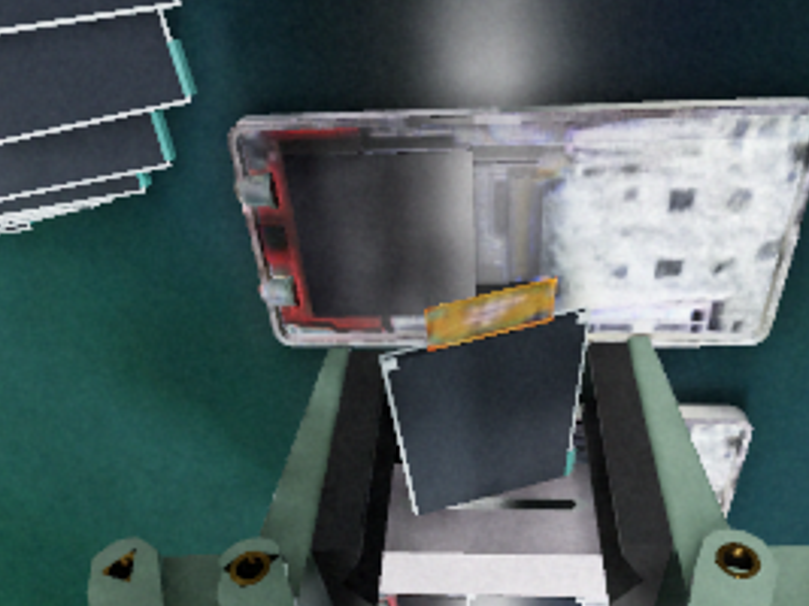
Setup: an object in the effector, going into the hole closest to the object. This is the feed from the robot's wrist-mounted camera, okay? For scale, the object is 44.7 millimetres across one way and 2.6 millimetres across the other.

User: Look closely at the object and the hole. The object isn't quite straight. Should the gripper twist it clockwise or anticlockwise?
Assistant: clockwise

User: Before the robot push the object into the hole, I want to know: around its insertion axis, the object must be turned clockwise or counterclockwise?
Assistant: Clockwise

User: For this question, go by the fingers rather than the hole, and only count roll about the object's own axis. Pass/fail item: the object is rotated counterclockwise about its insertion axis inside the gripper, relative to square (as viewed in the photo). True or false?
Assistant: True

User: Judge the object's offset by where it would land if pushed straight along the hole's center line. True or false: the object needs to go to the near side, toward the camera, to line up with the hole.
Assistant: True

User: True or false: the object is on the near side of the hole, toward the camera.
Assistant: False

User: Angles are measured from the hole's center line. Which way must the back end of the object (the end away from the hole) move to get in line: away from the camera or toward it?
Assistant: Toward it

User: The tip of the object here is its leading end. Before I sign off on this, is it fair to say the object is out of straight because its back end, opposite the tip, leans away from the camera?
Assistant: Yes

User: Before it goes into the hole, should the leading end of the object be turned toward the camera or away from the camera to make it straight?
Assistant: away
